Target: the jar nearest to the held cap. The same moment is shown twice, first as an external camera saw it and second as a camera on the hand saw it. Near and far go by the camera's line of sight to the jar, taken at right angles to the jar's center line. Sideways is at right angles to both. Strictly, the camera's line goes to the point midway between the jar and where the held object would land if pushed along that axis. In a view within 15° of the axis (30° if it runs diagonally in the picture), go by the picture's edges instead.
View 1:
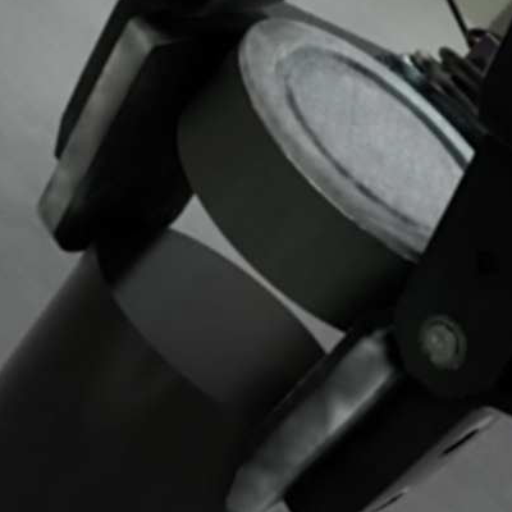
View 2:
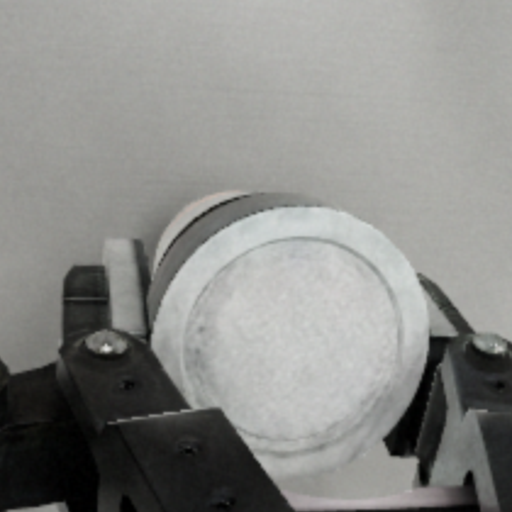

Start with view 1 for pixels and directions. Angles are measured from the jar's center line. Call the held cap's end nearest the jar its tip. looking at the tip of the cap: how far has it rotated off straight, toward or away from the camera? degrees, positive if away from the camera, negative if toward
+10°
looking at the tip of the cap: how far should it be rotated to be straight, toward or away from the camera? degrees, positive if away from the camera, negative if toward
-10°
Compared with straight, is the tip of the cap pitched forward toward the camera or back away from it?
The tip is pitched back away from the camera.
